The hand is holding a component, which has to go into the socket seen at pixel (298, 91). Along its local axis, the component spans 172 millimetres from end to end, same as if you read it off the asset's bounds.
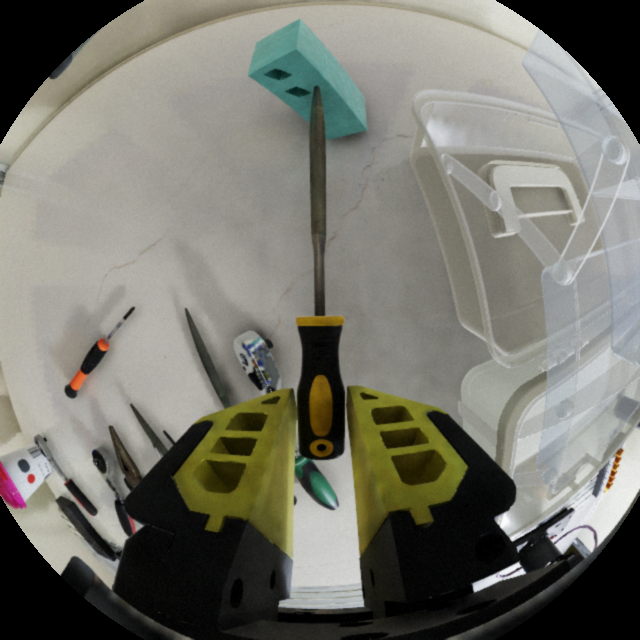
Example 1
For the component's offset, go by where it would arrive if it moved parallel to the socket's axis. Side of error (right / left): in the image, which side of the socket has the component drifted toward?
Right

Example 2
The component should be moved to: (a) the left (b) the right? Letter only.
a

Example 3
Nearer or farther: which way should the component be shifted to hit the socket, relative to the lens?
Farther

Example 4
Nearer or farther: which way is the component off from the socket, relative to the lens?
Nearer

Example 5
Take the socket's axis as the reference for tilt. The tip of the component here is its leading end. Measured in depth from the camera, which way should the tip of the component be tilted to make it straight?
Toward the camera

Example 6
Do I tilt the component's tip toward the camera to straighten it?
Yes.

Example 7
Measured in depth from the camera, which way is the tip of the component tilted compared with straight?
Away from the camera
